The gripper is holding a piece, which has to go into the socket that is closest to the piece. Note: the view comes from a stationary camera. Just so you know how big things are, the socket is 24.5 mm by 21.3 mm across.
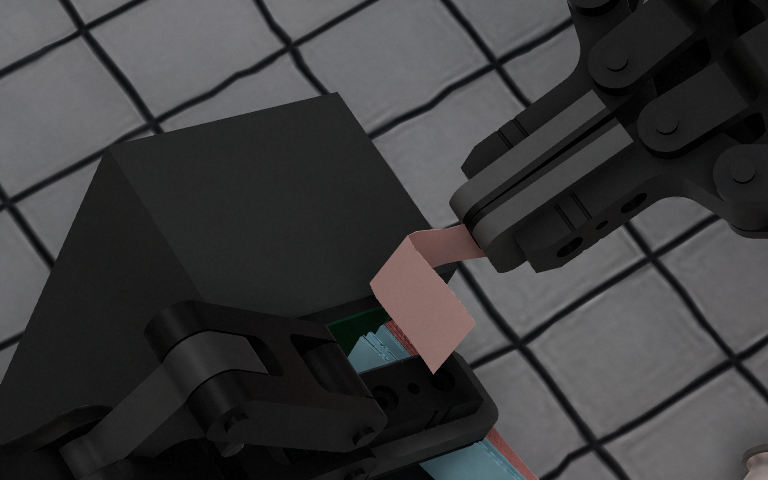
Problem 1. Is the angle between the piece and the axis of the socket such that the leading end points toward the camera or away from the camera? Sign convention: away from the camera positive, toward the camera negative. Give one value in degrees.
-7
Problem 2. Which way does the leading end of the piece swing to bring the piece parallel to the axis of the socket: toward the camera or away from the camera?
Away
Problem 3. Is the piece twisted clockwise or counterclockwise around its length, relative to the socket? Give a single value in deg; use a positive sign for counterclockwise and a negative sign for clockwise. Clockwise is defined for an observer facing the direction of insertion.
0
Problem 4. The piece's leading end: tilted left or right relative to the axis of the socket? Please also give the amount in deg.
9° left
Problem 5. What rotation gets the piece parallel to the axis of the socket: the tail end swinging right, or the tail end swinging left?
Left
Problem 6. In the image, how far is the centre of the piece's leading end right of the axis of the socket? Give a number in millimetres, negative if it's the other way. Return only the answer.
6
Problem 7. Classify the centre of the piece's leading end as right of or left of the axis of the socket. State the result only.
Right
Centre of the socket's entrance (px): [340, 346]
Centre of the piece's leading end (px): [369, 344]
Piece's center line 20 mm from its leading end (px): [427, 407]
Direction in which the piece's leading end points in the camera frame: [-0.66, -0.70, 0.27]
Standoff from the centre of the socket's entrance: 3 mm
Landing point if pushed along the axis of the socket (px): [362, 334]
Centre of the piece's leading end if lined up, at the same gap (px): [347, 357]
